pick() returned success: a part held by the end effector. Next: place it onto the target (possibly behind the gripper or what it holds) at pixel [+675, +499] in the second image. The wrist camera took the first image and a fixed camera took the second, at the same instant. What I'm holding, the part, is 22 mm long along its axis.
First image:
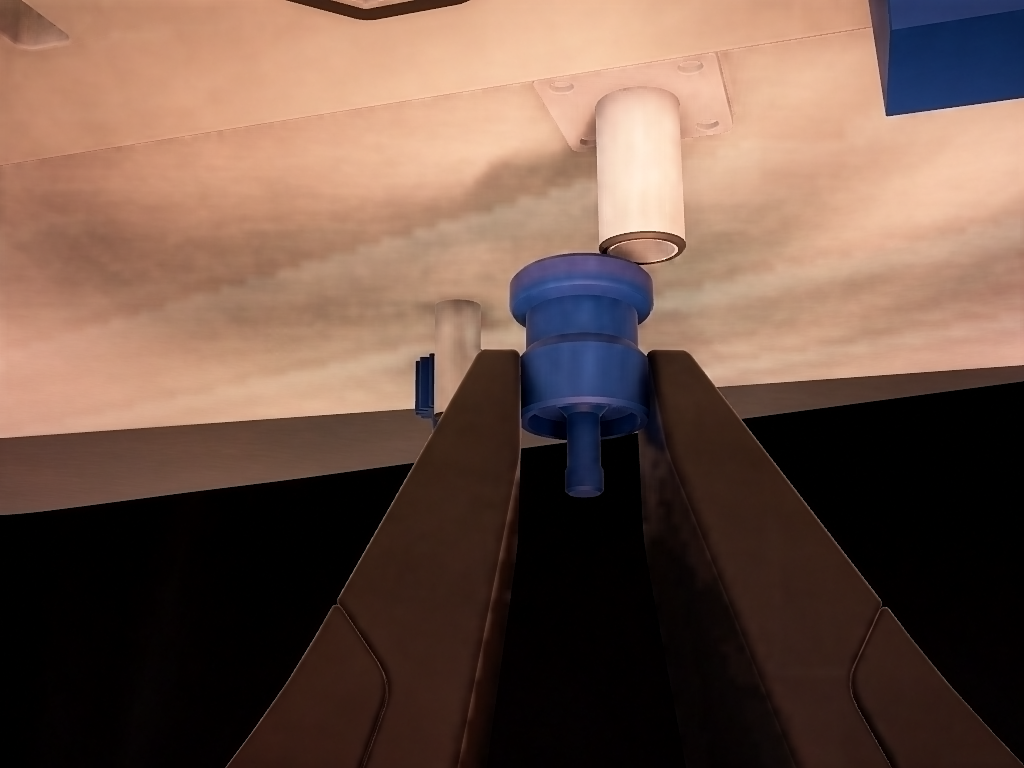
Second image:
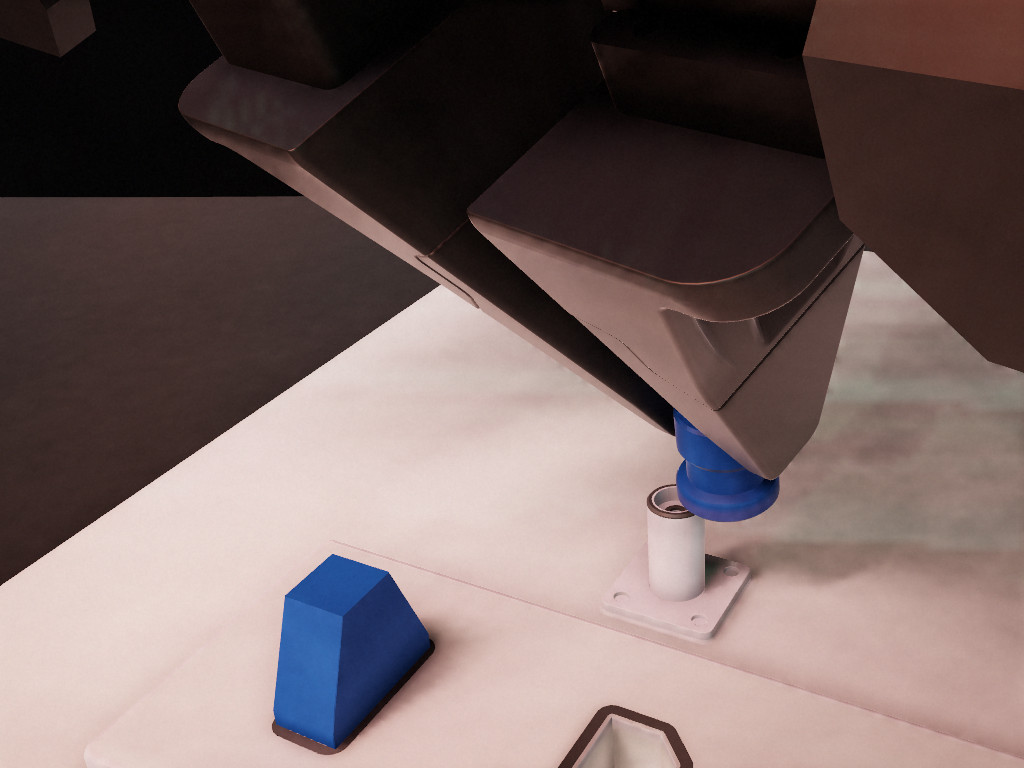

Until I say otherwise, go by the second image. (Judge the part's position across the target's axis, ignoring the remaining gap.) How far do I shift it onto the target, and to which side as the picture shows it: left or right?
7.4 mm to the left
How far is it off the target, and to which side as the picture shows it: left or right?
7.4 mm to the right
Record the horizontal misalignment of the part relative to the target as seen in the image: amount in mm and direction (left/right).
7.4 mm right
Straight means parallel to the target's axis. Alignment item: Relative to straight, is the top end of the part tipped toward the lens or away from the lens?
The top end is tipped 5.4° toward the lens.
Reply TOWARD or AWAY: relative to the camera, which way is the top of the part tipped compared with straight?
TOWARD
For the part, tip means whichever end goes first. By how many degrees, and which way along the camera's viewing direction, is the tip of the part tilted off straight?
5.4° away from the camera
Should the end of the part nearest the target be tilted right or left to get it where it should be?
left
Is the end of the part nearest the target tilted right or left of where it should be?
right
